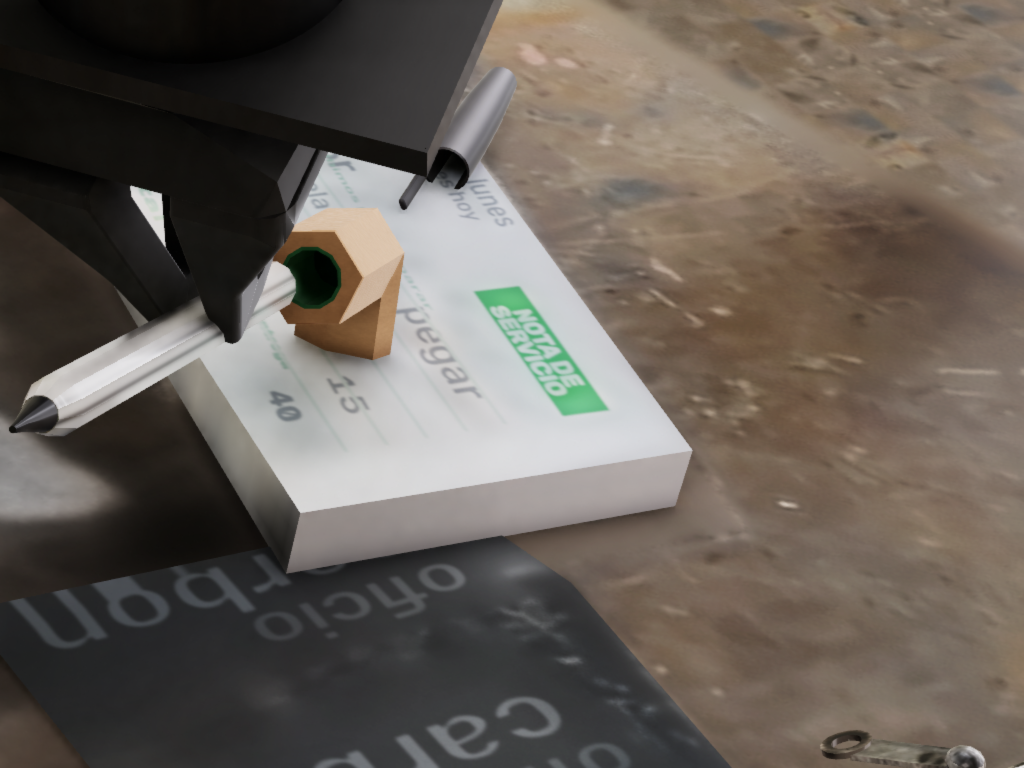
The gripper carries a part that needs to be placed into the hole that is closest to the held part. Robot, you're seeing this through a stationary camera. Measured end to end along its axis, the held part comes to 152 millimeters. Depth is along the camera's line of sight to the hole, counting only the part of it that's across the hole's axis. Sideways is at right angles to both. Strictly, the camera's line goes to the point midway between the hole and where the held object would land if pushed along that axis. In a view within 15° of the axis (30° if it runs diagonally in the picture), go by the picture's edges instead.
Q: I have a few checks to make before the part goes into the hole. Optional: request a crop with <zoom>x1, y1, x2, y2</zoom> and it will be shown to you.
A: <zoom>180, 190, 370, 380</zoom>
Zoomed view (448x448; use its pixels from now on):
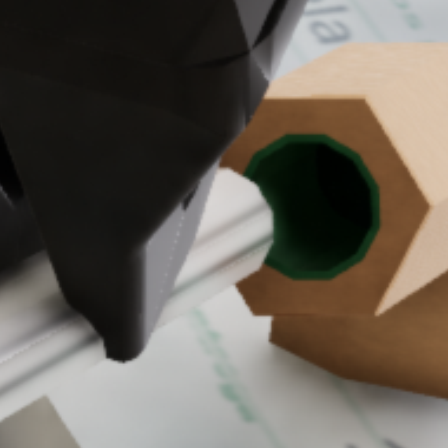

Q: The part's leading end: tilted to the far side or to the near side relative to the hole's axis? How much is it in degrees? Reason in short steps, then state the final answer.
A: If it were straight, the part would be seen about 18° from end-on
It's seen about 18° from end-on
Its rear end leans 18 - 18 = 0°
So: 0°

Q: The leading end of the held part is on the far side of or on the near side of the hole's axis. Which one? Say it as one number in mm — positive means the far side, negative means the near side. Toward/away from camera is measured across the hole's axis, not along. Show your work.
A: Leading end at [216, 226], hole at [308, 206]
Gap along the axis ≈ 7.8 mm
Pushed straight in, it lands at [240, 212]
Its miss has a component of 61.8 px to the far side
Scale that way ≈ 11.22 px/mm
Offset = 61.8 / 11.22 = 5.5 mm
So: 5.5
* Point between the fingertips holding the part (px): [79, 301]
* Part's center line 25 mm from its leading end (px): [134, 271]
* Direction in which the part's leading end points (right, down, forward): [0.20, -0.17, 0.96]
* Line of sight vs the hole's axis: 17°
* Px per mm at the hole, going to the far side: 11.2
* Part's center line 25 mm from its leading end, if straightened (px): [133, 273]
